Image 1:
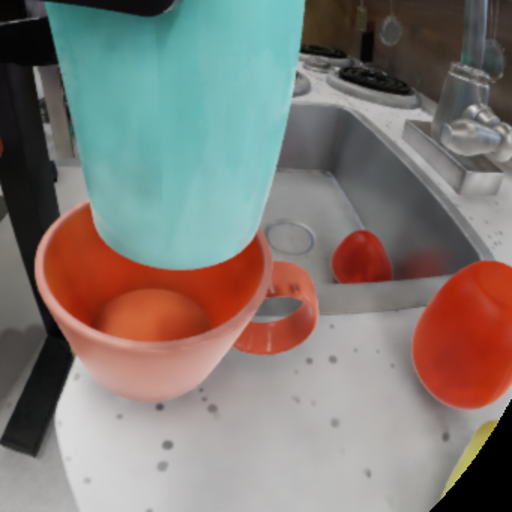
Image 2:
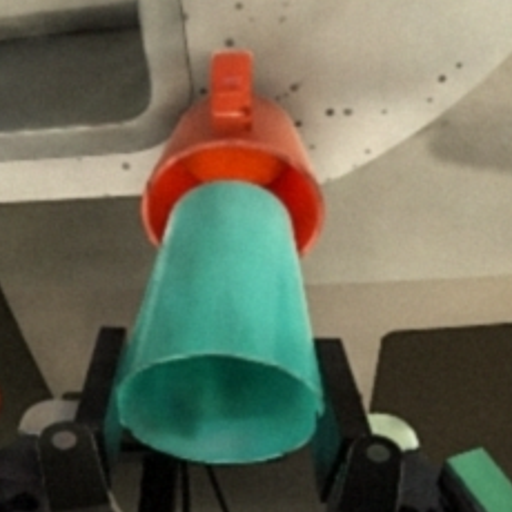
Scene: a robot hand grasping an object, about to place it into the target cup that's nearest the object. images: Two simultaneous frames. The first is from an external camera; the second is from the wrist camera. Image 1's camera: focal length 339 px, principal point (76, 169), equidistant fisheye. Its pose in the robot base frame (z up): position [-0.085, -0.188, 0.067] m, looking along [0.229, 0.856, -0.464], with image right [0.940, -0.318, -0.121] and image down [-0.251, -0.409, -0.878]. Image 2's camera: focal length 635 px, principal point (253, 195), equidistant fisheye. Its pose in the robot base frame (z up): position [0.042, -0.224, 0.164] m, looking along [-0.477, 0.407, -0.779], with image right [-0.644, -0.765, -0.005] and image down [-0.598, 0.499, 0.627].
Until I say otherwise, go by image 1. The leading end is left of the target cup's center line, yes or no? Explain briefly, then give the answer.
Leading end at (176, 213), target cup at (154, 246)
Gap along the axis ≈ 10.2 mm
Pushed straight in, it lands at (174, 248)
Its miss has a component of 20.4 px right
Scale that way ≈ 4.12 px/mm
Offset = 20.4 / 4.12 = 5.0 mm
Answer: no
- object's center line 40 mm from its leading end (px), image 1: (175, 24)
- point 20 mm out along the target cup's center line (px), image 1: (154, 174)
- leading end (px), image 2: (230, 227)
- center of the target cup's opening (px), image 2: (232, 217)
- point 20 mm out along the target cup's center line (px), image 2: (230, 261)
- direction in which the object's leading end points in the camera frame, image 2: [0.01, -0.63, 0.78]
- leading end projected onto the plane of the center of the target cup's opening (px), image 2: (231, 205)
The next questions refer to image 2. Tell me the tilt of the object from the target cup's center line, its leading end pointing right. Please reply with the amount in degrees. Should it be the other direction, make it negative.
0
